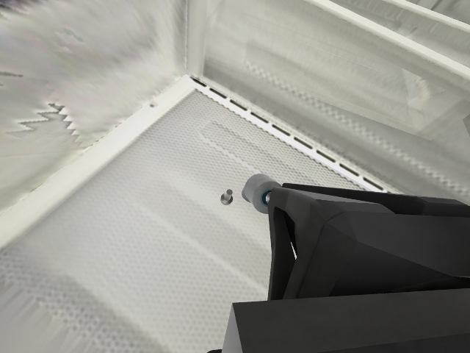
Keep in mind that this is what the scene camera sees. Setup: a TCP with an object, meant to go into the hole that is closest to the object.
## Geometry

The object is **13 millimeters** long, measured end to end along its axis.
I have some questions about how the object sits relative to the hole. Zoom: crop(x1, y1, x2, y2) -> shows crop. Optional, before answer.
crop(210, 140, 310, 240)
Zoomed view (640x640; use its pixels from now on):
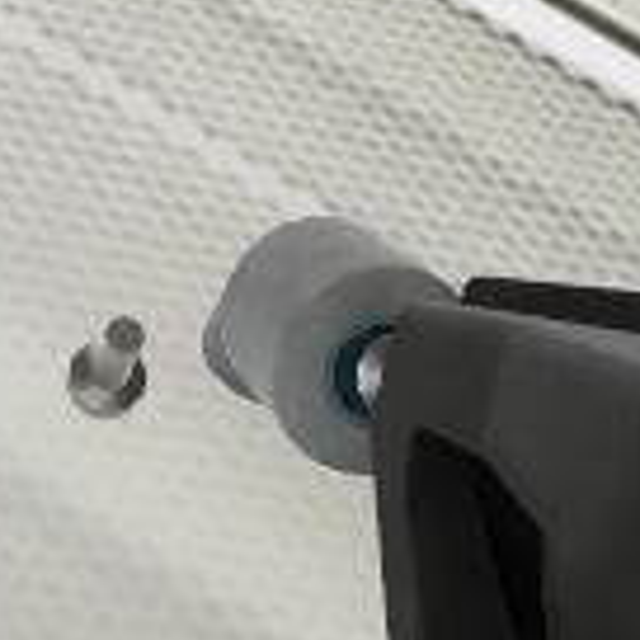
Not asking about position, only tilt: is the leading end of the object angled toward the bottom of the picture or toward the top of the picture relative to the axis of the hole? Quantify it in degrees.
27° down
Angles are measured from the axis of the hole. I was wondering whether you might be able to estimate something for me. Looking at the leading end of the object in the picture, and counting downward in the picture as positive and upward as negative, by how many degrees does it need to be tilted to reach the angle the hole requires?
-27°
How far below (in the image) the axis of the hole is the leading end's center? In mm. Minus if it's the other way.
0.2
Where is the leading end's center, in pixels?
(390, 381)
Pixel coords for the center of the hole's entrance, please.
(380, 372)
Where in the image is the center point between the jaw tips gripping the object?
(431, 353)
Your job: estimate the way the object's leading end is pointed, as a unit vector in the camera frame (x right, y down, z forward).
[-0.25, 0.22, 0.94]
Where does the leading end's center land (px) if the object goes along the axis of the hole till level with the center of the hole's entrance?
(382, 374)
